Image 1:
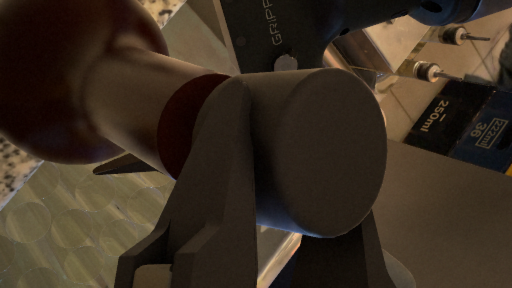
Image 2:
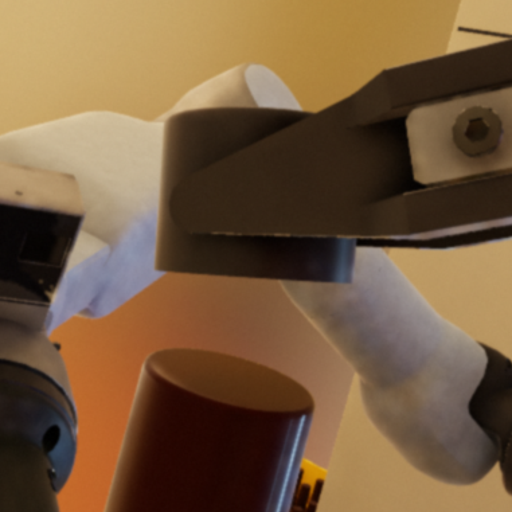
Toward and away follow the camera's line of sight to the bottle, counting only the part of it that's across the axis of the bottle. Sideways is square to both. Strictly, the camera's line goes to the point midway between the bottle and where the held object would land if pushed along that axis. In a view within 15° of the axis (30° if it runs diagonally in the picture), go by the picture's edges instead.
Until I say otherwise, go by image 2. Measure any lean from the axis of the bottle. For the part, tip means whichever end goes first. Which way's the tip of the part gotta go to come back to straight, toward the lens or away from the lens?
Away
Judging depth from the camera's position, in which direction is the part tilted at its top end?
Away from the camera's position
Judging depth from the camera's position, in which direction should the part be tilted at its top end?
Toward the camera's position
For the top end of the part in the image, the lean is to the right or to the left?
left
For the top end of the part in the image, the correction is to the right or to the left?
right
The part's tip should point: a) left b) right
a
